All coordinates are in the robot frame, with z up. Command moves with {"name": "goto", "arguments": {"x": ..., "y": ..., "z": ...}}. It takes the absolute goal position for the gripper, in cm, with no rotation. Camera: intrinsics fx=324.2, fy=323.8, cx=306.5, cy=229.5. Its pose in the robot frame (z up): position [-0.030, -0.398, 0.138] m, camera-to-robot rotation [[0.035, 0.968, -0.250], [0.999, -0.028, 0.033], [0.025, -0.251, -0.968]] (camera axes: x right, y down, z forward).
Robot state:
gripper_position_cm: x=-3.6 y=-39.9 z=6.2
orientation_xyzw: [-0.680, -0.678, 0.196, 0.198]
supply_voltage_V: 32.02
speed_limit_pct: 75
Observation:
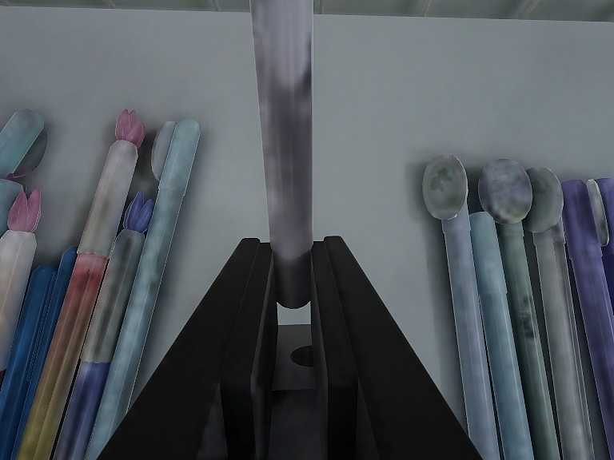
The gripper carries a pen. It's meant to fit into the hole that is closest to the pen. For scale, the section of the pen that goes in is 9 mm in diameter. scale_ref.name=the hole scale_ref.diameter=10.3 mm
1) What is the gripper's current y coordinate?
-39.9 cm
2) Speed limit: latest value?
75%
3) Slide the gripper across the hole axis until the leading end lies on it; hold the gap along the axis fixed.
{"name": "goto", "arguments": {"x": -3.4, "y": -39.5, "z": 6.9}}
